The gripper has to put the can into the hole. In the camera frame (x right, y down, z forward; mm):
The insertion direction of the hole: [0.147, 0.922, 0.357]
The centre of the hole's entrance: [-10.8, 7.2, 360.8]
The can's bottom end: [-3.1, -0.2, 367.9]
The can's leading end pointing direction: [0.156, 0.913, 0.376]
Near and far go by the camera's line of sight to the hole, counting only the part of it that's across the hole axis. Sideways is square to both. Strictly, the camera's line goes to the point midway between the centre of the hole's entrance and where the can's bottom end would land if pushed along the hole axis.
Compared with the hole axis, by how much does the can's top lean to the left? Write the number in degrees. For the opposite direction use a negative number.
1

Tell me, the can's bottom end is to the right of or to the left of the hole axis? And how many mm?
right, 8.9 mm

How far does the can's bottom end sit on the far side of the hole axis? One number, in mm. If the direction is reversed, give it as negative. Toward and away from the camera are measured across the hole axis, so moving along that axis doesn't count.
8.7

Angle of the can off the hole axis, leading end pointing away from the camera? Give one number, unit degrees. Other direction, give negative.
1
